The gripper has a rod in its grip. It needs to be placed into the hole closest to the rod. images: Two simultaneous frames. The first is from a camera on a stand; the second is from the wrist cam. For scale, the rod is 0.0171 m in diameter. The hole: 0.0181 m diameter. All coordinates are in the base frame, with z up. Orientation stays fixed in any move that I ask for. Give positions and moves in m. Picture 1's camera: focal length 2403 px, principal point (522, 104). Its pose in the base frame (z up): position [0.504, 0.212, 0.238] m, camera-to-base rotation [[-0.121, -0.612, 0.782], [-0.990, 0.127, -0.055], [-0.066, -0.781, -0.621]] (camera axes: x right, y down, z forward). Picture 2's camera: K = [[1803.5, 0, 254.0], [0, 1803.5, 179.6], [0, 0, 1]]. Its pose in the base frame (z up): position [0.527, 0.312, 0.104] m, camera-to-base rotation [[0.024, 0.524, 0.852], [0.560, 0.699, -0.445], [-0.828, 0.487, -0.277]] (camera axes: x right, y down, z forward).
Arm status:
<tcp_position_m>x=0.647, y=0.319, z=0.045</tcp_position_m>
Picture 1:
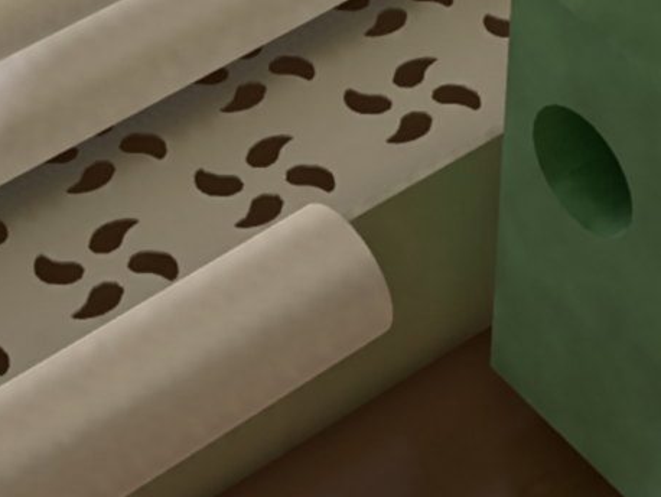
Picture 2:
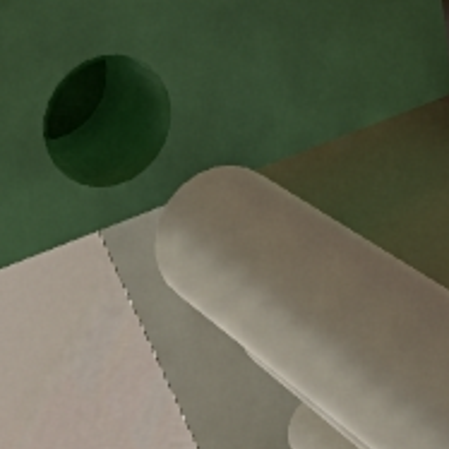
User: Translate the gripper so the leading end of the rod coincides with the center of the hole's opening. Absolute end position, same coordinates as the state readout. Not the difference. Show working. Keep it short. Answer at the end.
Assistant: Now at x=0.647, y=0.319, z=0.045
Move by x=0.013, y=-0.029, z=-0.001
x: 0.647 + 0.013 = 0.660
y: 0.319 - 0.029 = 0.290
z: 0.045 - 0.001 = 0.044
So: x=0.660, y=0.290, z=0.044
